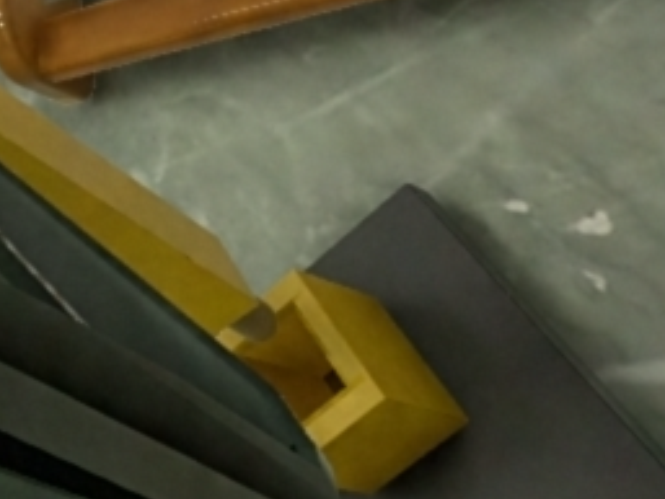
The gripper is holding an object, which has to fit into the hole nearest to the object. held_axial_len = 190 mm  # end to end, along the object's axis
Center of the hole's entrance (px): (288,369)
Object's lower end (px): (263,325)
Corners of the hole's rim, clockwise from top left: (233,352), (291,302), (349,387), (284,439)
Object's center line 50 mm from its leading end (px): (129,240)
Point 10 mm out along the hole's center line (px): (257,361)
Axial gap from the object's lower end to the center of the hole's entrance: 2.7 mm
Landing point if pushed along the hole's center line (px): (271,327)
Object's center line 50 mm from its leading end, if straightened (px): (94,274)

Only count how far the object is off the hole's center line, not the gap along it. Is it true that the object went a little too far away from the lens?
Yes

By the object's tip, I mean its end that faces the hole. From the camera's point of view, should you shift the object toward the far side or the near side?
The near side

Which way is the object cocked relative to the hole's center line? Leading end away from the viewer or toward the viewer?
Away

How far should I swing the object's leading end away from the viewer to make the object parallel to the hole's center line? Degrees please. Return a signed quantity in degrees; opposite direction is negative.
-6.8

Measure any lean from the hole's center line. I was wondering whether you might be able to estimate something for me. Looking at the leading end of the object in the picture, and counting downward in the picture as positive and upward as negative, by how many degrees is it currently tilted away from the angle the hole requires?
+7.8°

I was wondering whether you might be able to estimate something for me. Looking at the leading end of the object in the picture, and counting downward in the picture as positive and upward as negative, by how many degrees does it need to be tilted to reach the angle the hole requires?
-7.8°
